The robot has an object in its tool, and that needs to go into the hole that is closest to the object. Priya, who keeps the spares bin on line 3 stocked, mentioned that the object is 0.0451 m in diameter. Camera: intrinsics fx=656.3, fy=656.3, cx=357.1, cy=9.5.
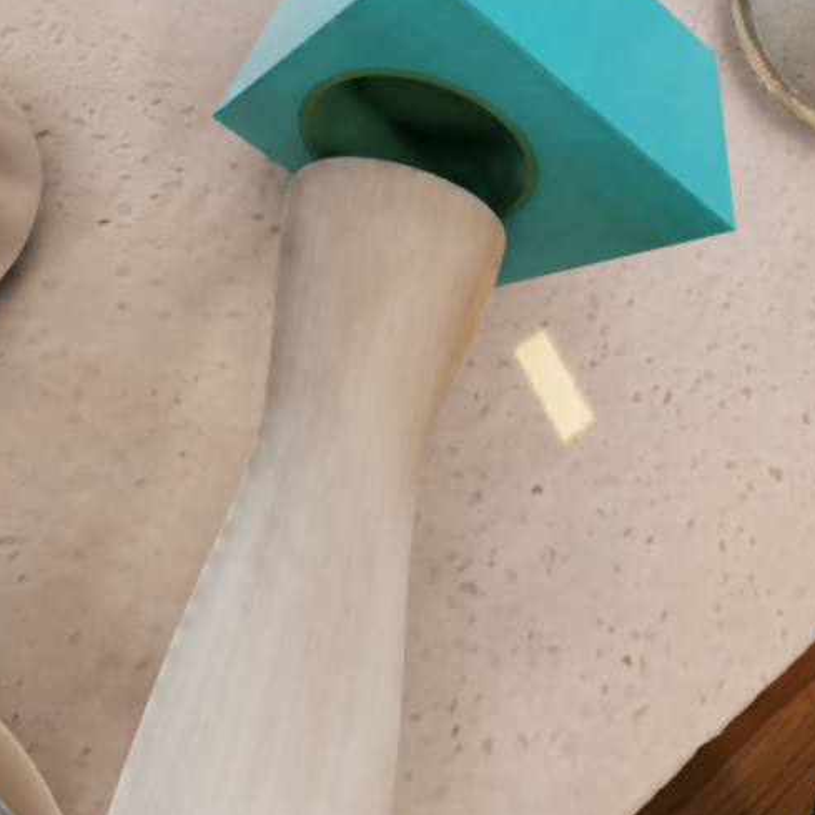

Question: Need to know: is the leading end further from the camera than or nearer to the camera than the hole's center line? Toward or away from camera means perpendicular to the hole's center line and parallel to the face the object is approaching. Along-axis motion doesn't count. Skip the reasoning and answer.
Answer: Further

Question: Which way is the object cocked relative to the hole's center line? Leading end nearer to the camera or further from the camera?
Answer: Nearer

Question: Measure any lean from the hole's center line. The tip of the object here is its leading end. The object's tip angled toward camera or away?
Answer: toward

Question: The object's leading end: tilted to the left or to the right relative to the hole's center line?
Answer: Left

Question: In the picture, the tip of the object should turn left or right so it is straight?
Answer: right

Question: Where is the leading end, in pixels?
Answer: (397, 203)

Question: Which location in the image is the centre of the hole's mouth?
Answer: (412, 154)

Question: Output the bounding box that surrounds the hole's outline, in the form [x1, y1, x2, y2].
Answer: [306, 75, 528, 220]

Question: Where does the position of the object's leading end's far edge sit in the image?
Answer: (386, 236)

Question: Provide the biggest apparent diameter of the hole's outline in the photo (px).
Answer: 230 px

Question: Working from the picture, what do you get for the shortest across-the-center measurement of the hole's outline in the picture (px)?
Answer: 131 px

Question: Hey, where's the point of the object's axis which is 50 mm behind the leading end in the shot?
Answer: (328, 488)

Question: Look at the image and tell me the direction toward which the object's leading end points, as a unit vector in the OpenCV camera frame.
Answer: [0.27, -0.76, 0.59]

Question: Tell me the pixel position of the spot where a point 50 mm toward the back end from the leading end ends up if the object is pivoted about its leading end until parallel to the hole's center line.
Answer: (313, 476)

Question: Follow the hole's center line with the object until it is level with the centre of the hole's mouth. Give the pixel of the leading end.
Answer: (406, 175)
